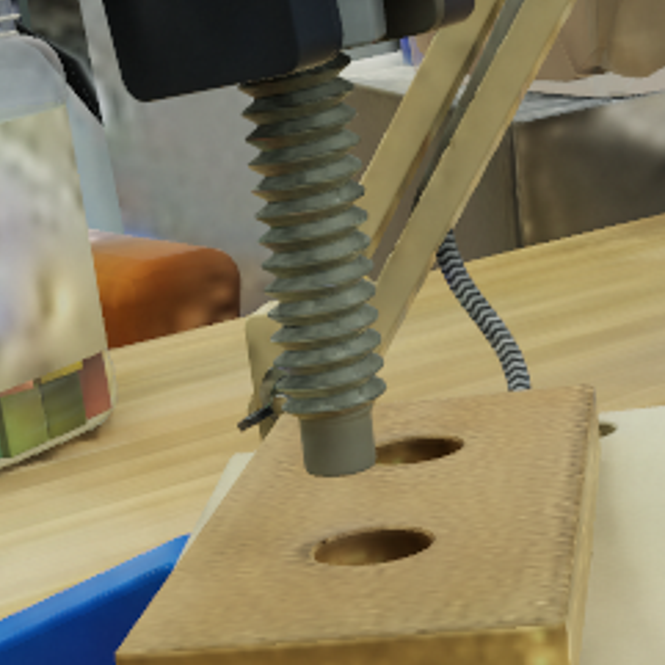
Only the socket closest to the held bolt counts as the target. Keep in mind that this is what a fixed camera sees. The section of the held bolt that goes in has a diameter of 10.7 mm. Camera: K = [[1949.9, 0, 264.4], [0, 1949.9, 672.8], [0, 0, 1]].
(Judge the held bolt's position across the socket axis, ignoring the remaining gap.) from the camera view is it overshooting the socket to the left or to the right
to the left
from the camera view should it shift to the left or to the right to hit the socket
to the right
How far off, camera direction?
2.2 mm too far from the camera.
